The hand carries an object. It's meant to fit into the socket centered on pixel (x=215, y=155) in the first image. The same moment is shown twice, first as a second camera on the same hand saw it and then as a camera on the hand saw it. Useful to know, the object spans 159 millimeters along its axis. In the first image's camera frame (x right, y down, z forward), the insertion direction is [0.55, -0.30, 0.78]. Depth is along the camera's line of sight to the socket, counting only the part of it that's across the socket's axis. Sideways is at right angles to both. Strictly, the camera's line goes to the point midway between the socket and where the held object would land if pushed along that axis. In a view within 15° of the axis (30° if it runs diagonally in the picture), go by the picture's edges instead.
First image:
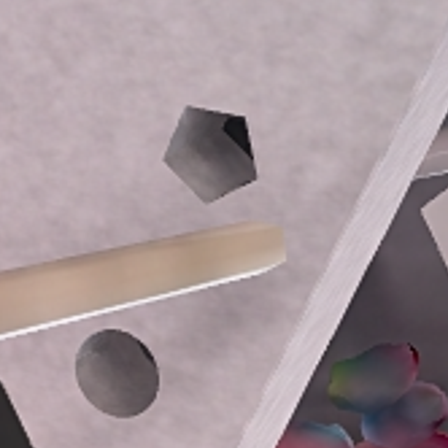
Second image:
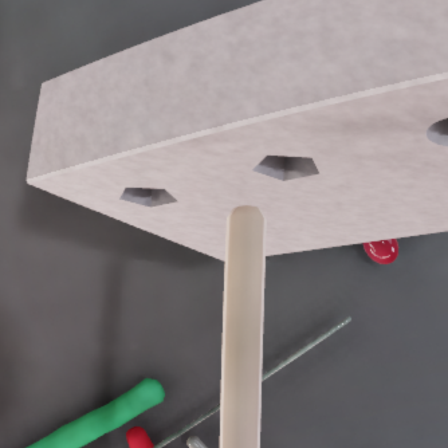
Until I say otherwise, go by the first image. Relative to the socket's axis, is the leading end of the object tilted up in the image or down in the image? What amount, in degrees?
Down, 9°
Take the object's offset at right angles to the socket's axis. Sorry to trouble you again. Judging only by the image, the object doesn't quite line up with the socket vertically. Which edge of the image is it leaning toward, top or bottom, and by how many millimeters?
Bottom, 9.4 mm
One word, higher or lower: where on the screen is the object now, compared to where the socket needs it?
lower
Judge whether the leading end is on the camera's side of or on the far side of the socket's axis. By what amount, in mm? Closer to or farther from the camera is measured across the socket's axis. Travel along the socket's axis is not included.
Camera's side, 4.7 mm
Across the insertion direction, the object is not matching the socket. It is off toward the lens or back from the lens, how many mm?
Toward the lens, 4.7 mm.
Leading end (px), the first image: [273, 245]
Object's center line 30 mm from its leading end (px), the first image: [90, 288]
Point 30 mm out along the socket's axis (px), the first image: [61, 237]
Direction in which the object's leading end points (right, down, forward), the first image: [0.61, -0.15, 0.78]
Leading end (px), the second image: [246, 204]
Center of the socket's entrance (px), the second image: [285, 166]
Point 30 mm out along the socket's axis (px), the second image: [281, 396]
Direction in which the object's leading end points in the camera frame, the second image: [0.03, -0.99, 0.13]
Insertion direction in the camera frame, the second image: [0.01, -0.96, 0.29]
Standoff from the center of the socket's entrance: 8.7 mm
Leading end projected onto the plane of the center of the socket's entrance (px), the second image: [248, 136]
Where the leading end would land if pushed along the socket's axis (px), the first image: [310, 221]
